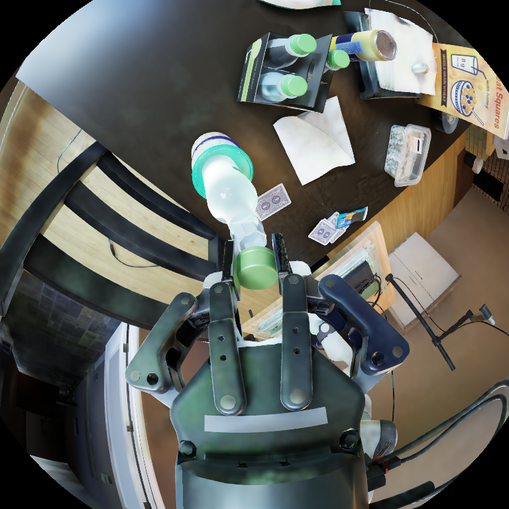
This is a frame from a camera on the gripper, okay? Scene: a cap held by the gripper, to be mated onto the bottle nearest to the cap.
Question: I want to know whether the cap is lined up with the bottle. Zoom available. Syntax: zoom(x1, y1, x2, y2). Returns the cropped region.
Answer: zoom(220, 190, 320, 290)
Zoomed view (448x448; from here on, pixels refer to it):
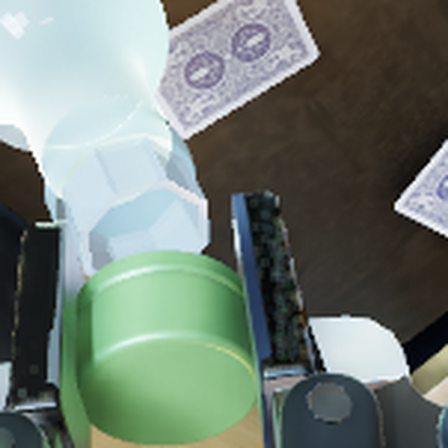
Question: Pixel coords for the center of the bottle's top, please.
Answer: (145, 237)
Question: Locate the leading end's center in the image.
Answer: (162, 312)
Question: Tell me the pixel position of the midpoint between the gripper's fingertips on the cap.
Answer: (155, 254)
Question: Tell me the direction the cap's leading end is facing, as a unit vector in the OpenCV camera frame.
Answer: [-0.04, -0.73, 0.68]
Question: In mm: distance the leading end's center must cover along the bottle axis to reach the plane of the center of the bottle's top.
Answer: 11 mm
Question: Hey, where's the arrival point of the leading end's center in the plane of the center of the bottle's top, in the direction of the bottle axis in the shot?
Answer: (142, 266)
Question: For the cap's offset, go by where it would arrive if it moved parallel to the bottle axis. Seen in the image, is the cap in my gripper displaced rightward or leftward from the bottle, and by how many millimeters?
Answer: Leftward, 2 mm
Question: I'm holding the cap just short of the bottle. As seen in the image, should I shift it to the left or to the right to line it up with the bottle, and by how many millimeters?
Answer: To the right, 2 mm
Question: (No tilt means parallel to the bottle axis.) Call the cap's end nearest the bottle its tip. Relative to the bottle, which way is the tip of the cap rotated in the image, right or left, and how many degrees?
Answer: Right, 15 degrees
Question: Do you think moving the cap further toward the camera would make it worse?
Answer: No
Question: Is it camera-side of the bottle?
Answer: No.
